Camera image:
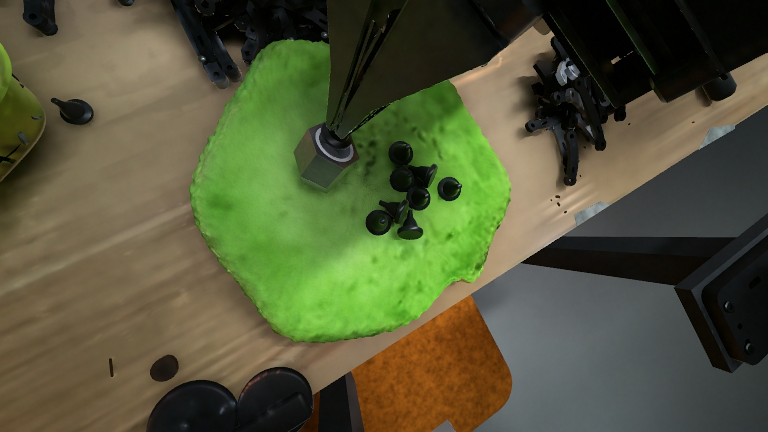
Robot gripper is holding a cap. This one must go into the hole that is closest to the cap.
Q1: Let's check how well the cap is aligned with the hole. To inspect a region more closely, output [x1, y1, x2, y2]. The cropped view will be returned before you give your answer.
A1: [290, 90, 390, 190]
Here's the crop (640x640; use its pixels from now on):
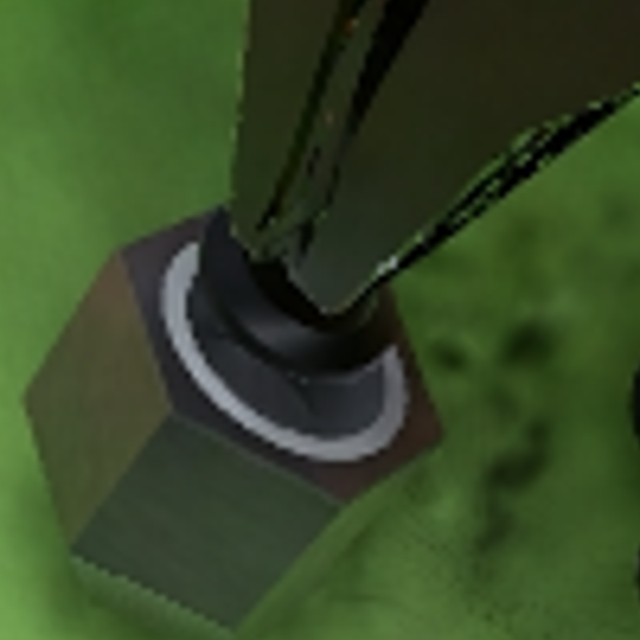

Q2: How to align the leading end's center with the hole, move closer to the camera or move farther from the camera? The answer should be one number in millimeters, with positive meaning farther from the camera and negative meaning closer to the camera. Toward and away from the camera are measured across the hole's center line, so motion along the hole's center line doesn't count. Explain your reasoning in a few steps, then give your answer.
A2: Leading end at (289, 302), hole at (289, 345)
Gap along the axis ≈ 2.8 mm
Pushed straight in, it lands at (272, 325)
Its miss has a component of 4.1 px farther from the camera
Scale that way ≈ 8.28 px/mm
Offset = 4.1 / 8.28 = 0.5 mm
So: -0.5

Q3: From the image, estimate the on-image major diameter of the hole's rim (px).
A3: 235 px

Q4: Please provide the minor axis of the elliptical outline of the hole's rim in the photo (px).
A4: 144 px

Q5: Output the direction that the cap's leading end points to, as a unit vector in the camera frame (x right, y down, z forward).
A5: [-0.55, 0.39, 0.74]

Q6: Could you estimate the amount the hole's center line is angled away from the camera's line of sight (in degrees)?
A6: 50°
